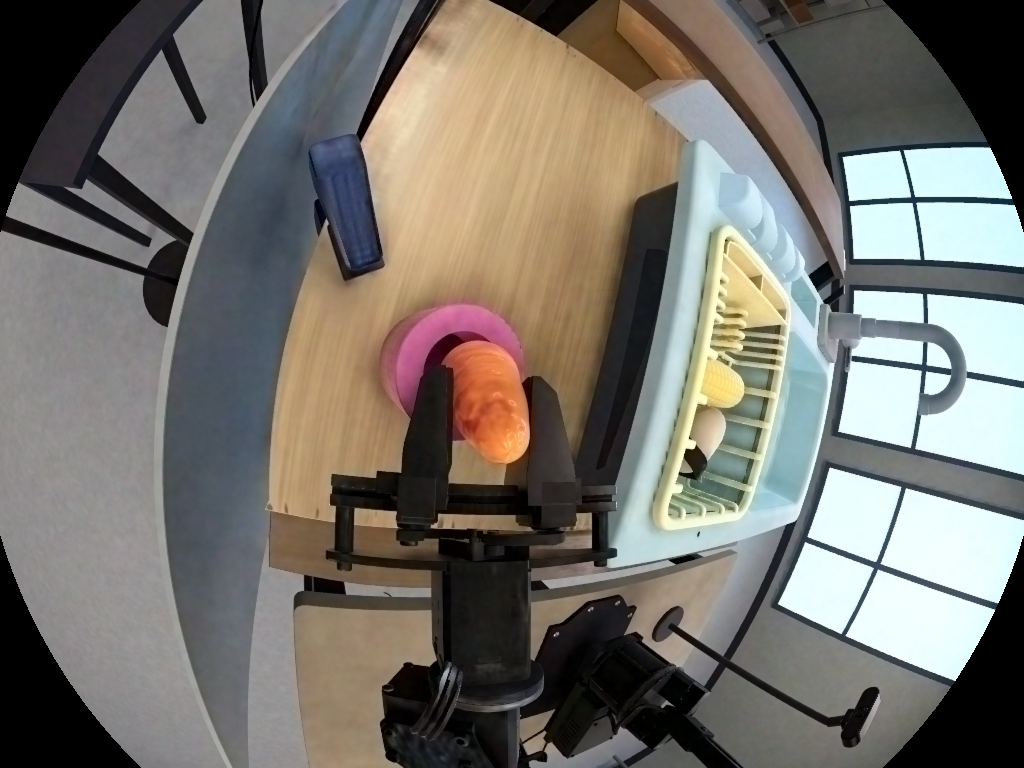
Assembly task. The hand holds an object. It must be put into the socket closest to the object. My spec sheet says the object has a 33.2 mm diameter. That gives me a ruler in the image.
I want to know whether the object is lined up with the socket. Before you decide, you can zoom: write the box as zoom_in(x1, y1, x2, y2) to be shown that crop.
zoom_in(340, 260, 600, 520)
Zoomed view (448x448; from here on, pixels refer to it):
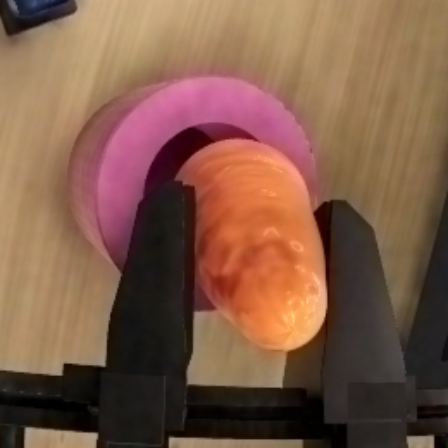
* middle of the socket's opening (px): (214, 195)
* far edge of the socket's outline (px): (276, 213)
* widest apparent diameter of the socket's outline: 146 px
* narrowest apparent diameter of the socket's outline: 134 px
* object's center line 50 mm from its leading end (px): (280, 304)
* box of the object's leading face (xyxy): [169, 137, 297, 260]
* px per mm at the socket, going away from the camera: 3.8
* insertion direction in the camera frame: [-0.47, -0.13, 0.87]
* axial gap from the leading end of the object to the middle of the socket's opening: 5.9 mm
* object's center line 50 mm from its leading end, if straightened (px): (346, 233)
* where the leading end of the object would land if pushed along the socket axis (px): (224, 198)
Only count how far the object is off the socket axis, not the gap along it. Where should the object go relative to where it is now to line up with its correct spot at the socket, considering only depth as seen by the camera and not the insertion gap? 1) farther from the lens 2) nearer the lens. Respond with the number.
2
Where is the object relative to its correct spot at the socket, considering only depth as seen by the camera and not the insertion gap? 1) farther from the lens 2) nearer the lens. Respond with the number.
1
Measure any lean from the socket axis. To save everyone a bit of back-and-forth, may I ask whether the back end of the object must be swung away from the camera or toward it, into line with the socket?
Away
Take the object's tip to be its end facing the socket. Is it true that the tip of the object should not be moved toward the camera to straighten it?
No
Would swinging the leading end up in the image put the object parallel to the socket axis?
no
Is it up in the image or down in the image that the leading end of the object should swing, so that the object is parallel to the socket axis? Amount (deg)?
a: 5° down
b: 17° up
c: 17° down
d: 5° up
c
